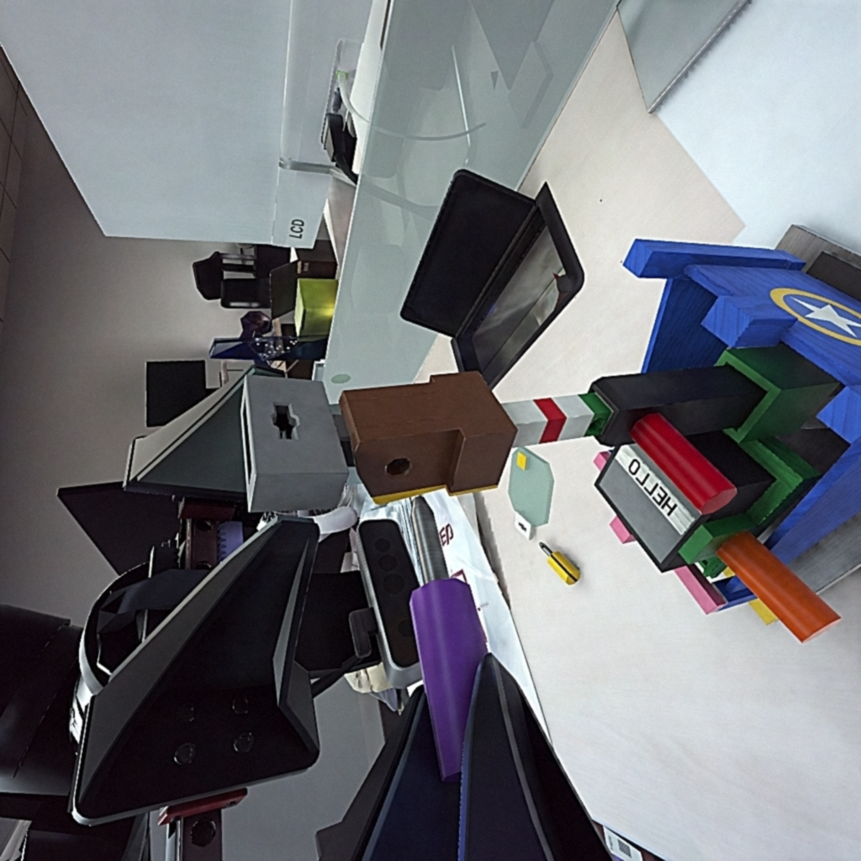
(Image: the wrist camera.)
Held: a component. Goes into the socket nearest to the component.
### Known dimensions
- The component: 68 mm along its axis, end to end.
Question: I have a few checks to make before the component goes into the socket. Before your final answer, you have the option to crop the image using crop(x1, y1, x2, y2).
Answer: crop(320, 440, 500, 620)
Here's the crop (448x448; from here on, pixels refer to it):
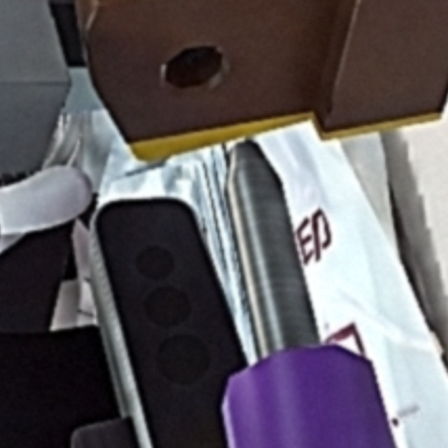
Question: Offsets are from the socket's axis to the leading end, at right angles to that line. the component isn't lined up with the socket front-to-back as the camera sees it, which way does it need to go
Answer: forward, toward the camera
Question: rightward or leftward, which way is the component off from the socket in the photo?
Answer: rightward
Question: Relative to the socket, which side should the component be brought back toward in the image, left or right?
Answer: Left
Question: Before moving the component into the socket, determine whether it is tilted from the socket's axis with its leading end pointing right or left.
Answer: right
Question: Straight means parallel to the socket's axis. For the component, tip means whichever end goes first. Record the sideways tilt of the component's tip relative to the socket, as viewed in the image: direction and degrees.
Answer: Right, 8°
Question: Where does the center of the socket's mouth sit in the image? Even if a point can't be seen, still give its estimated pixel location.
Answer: (195, 71)
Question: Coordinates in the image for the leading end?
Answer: (243, 148)
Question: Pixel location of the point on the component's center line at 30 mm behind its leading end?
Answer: (296, 381)
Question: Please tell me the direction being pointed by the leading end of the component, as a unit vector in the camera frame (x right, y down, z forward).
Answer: [-0.20, -0.70, 0.69]
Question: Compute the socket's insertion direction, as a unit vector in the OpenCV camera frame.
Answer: [-0.33, -0.66, 0.67]
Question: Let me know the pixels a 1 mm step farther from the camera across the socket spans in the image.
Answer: 5.1
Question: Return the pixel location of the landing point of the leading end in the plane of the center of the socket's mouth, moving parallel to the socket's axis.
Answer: (216, 81)
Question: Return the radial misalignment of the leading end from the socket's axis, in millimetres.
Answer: 4.0 mm
